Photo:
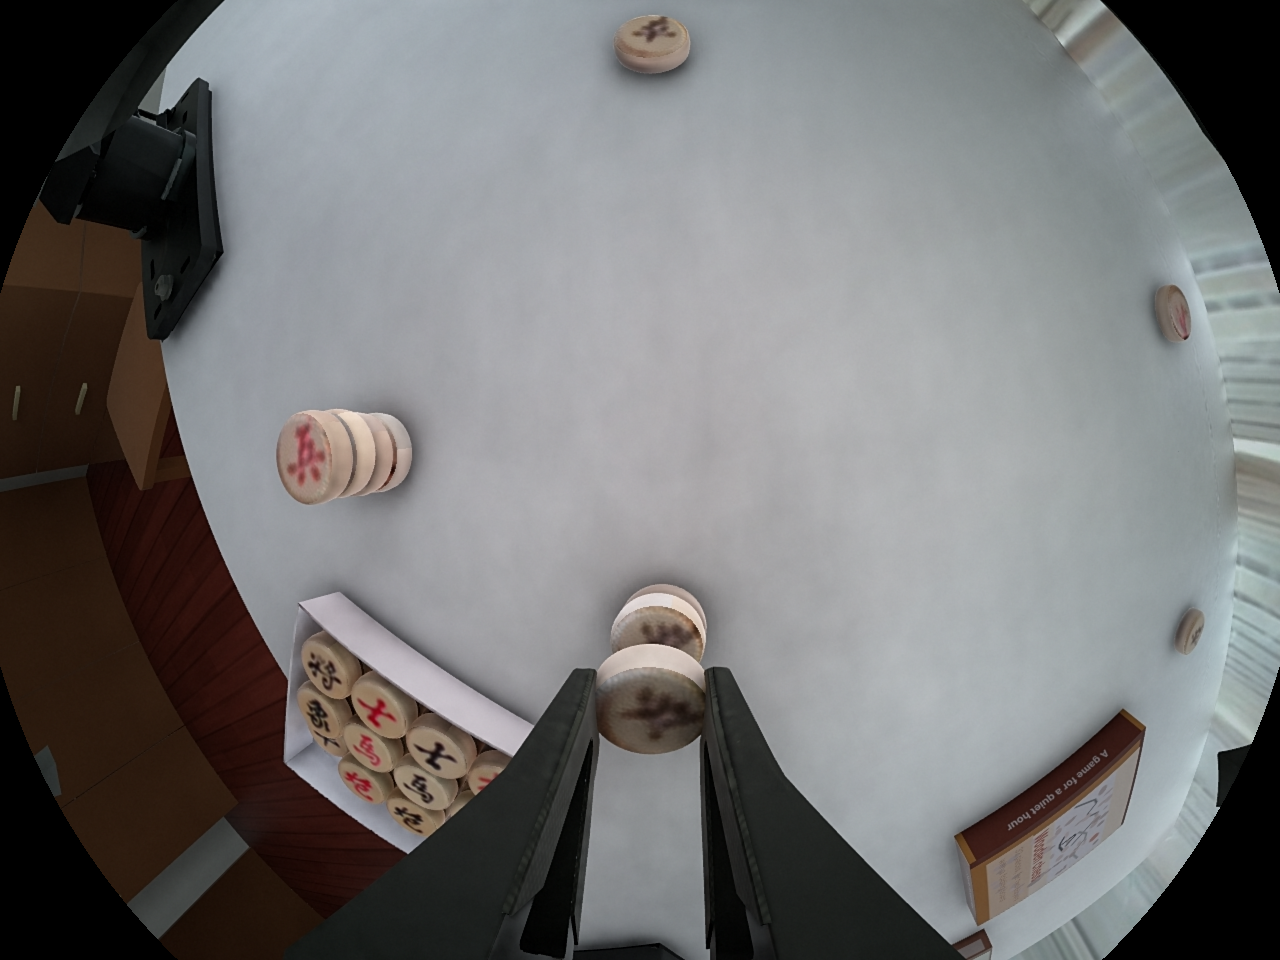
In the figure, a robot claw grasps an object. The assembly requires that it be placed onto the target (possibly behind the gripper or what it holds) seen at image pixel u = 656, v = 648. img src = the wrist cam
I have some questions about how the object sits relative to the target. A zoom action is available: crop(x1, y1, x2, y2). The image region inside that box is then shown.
crop(520, 520, 770, 770)
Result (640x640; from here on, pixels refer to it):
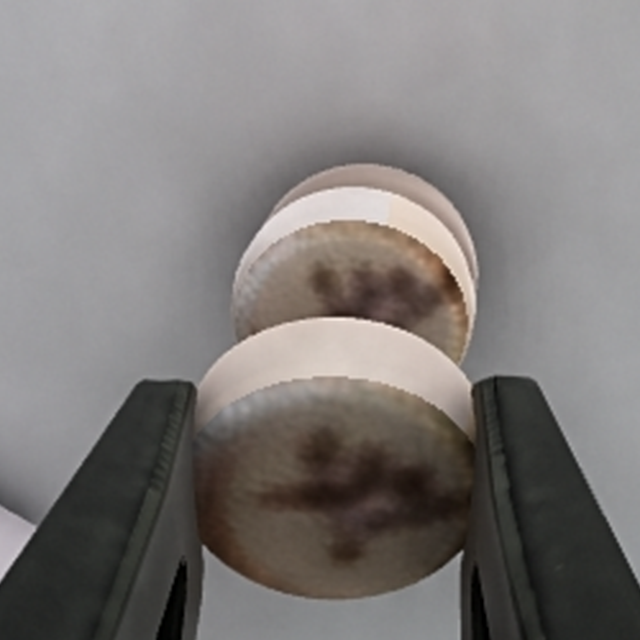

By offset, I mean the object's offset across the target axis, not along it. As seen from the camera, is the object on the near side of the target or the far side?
near

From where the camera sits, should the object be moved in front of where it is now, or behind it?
behind

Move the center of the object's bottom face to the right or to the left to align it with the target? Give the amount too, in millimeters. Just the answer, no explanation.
0 mm

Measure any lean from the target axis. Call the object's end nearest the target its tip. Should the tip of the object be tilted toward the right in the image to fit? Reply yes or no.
yes

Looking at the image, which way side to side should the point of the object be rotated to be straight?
Right

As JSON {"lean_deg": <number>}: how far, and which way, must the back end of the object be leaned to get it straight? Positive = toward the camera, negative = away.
{"lean_deg": 3}

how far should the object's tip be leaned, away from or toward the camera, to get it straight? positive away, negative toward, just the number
+3°

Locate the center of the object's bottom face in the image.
(336, 430)

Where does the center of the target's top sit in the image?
(350, 328)

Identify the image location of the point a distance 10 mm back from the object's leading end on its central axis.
(332, 501)

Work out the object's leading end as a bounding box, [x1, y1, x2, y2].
[189, 309, 482, 535]

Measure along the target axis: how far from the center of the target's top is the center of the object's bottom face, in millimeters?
23 mm

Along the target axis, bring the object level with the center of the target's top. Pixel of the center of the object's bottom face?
(353, 314)

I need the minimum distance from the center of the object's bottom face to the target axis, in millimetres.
2 mm
